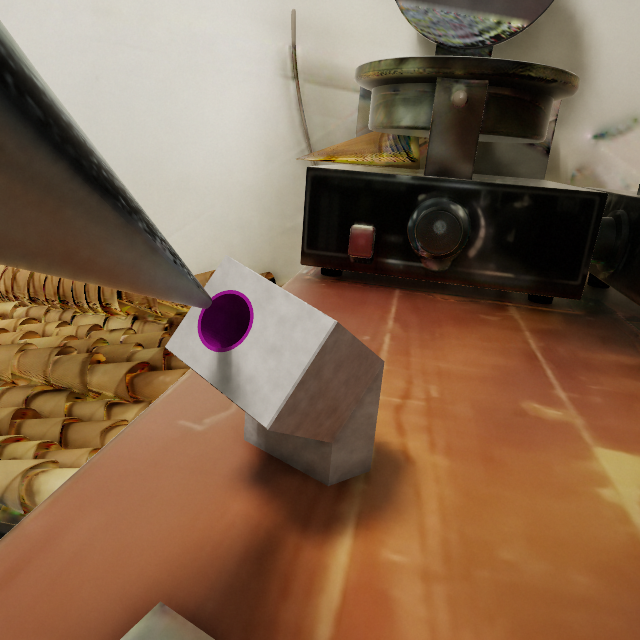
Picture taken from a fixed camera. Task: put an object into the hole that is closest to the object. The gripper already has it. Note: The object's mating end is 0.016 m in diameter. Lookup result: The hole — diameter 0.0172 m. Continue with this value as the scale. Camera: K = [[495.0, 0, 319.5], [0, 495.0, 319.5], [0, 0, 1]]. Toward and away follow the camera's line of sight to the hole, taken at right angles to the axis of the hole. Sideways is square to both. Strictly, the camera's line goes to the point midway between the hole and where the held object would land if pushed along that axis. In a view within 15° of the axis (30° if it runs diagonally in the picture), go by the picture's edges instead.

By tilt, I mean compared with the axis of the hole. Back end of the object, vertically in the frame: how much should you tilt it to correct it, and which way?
2°, down

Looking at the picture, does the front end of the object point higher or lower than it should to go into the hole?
lower

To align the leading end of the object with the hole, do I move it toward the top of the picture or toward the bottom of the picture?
down

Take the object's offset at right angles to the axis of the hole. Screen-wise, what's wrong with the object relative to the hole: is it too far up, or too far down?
It's too far up on the screen.

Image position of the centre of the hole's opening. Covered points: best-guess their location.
(224,320)

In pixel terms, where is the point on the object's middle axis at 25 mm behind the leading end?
(153,269)

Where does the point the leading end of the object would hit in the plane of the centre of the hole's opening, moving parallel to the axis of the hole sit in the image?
(226,313)
